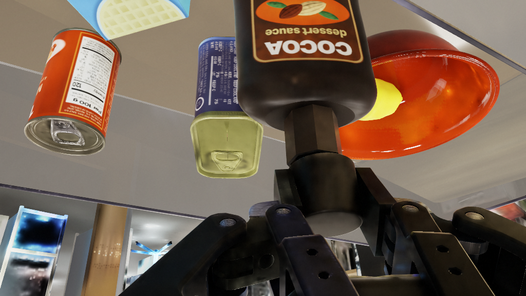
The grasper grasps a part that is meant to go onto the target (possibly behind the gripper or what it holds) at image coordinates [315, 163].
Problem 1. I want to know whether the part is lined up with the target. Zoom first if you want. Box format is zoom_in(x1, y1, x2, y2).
zoom_in(260, 120, 390, 250)
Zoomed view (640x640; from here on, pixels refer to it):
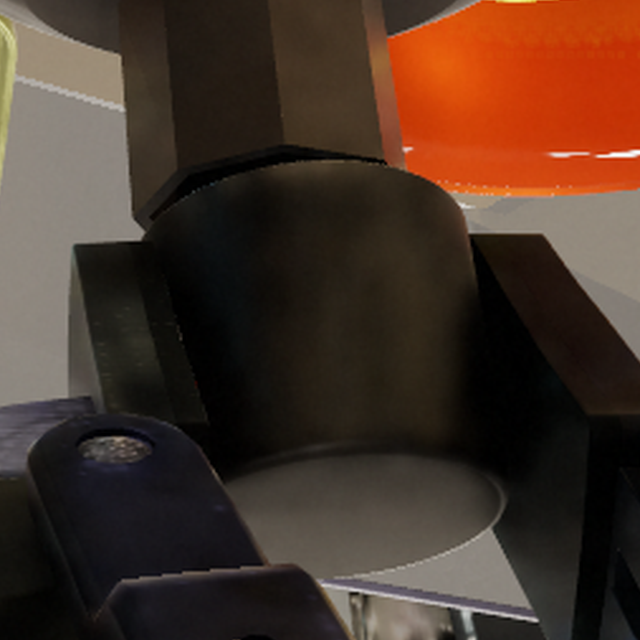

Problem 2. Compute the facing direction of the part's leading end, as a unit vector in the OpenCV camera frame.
[-0.03, -0.84, 0.55]

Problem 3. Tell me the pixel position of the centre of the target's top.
(272, 212)

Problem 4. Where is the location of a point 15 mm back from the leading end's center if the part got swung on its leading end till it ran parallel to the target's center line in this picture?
(316, 403)

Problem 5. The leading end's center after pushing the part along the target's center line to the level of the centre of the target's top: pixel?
(295, 222)

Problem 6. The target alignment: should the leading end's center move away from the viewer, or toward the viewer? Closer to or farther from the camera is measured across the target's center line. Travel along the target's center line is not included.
Toward

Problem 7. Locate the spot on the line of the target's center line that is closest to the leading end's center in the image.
(275, 238)

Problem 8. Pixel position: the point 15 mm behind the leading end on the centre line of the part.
(318, 398)

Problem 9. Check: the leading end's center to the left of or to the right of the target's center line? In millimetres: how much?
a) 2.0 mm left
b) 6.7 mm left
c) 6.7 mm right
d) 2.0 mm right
d

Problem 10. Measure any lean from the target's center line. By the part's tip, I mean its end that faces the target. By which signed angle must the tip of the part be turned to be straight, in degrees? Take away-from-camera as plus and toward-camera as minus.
-4°

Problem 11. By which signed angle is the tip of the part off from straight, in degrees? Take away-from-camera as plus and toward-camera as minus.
+4°

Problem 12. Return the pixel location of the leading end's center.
(298, 247)

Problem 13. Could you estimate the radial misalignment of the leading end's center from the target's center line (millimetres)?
3.1
